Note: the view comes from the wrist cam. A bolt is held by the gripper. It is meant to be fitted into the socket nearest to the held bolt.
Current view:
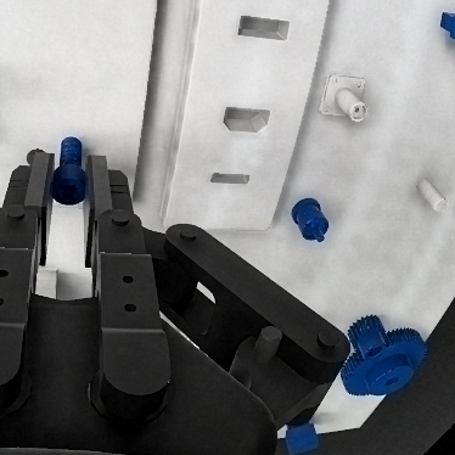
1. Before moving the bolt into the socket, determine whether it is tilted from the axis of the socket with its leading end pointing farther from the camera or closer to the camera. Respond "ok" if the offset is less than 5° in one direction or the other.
Closer
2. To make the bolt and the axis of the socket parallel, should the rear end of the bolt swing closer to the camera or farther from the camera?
Closer
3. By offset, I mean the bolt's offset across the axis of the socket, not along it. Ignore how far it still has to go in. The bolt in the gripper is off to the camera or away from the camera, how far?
To the camera, 8.7 mm.
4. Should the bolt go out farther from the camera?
Yes
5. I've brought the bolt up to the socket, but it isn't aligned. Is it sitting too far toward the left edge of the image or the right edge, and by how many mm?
The right edge, 12.4 mm
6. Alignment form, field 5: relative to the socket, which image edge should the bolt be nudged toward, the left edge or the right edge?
Left edge
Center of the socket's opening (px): x=37, y=159
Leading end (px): x=71, y=144
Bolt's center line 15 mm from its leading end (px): x=70, y=168
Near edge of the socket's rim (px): x=38, y=149
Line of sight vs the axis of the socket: 31.4°
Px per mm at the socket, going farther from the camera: 2.2
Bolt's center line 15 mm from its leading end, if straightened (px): x=70, y=165
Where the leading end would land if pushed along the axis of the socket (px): x=71, y=143
